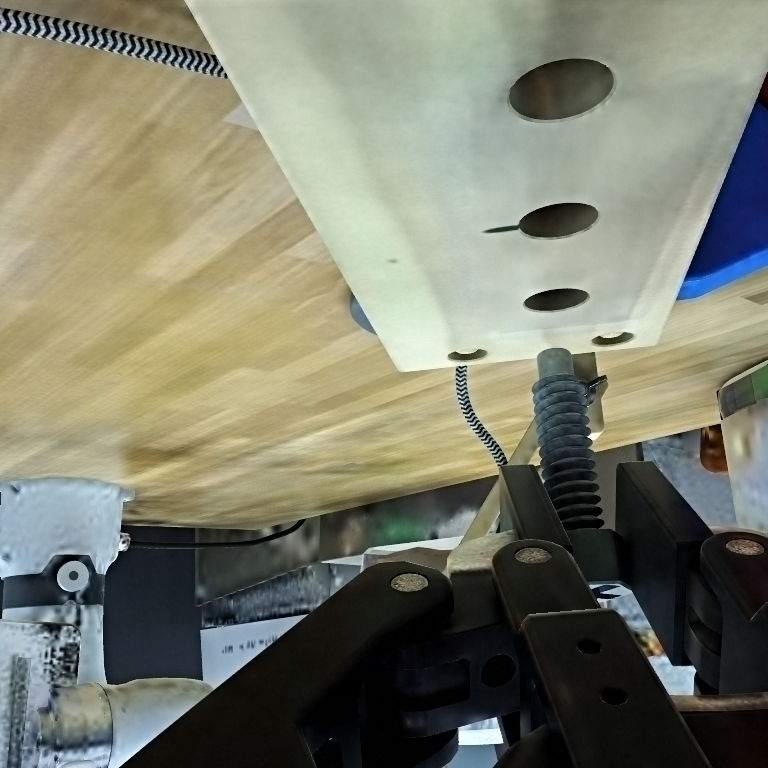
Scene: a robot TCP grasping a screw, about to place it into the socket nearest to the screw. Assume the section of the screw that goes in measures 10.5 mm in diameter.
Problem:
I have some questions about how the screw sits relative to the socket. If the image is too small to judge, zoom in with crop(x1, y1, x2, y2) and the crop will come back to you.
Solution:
crop(360, 250, 710, 600)
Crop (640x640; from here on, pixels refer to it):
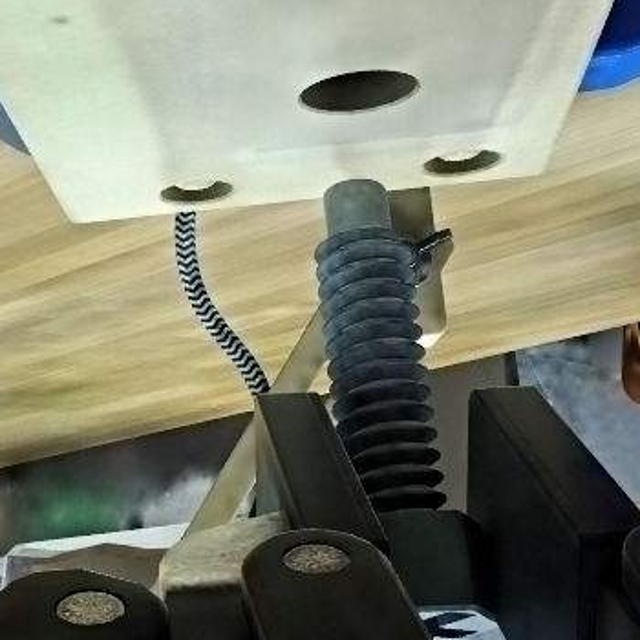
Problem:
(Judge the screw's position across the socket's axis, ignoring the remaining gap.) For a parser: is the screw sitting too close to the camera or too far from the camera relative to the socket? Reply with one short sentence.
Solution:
It is too close to the camera.
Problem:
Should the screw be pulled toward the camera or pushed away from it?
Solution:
pushed
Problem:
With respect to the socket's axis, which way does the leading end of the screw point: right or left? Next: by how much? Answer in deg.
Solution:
1° left
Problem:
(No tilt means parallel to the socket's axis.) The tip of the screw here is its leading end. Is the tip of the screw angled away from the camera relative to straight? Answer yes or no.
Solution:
yes
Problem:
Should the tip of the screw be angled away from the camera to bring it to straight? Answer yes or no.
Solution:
no
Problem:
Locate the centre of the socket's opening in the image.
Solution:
(358, 93)
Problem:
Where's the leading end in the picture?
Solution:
(353, 191)
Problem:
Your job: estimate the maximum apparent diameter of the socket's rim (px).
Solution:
117
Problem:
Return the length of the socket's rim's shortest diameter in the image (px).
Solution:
40
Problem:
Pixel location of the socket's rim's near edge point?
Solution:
(356, 72)
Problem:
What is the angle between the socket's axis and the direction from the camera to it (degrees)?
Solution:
70
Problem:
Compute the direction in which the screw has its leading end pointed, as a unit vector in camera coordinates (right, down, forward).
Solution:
[-0.03, -0.90, 0.43]
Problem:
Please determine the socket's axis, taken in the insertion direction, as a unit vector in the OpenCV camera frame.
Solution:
[-0.06, -0.96, 0.28]
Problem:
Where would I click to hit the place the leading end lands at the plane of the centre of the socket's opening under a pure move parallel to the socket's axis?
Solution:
(341, 85)
